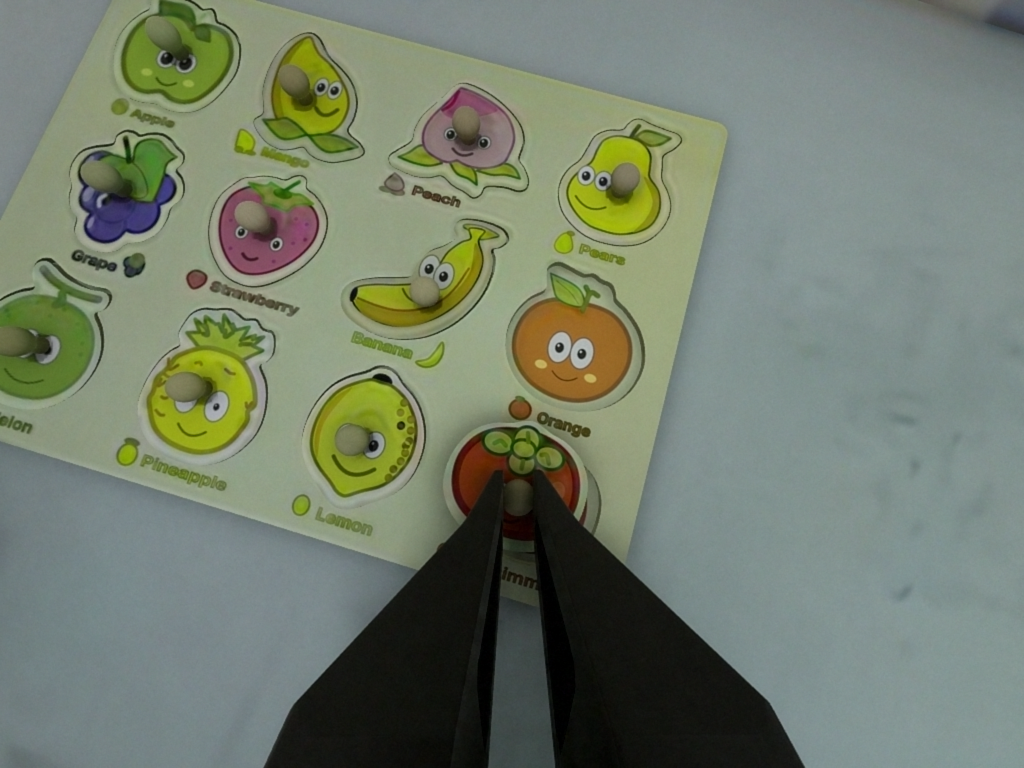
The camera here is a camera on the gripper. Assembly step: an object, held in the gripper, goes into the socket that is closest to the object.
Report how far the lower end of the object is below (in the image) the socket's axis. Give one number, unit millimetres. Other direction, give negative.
-9.7

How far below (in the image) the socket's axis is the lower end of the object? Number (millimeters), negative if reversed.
-9.7

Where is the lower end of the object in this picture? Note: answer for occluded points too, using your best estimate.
(515,481)

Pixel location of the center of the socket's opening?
(532,503)

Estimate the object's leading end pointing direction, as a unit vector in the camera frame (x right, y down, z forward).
[0.00, 0.11, 0.99]

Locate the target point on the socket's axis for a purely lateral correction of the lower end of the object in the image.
(533,508)

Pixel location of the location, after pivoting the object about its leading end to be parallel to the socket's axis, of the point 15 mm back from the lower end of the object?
(516,491)

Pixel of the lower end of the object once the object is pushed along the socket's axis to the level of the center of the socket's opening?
(515,478)
